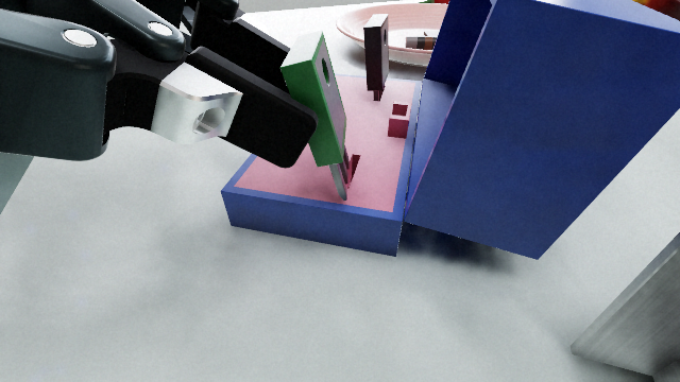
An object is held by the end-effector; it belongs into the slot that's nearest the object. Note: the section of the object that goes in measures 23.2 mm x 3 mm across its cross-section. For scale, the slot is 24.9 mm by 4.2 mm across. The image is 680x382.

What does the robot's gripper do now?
Tilt the object's upper end 15° to the right, pivoting on its lower end. Turn it 10° clockwise, as seen from its upper end. Move the object 0.2 cm to the right and 1.1 cm further from the camera. Then slide it straight in.
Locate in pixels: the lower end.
(346, 183)
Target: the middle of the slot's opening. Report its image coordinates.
(350, 170)
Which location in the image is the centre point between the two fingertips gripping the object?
(313, 118)
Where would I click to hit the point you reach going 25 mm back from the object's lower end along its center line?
(329, 129)
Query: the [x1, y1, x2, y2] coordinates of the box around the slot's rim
[340, 154, 360, 188]
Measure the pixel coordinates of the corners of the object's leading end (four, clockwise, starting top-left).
(345, 168), (349, 167), (347, 201), (343, 201)
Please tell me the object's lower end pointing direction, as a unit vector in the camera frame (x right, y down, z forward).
[0.25, 0.75, 0.61]
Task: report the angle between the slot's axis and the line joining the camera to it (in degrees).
54
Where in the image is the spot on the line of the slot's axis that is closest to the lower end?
(350, 168)
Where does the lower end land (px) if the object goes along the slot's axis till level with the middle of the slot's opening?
(346, 185)
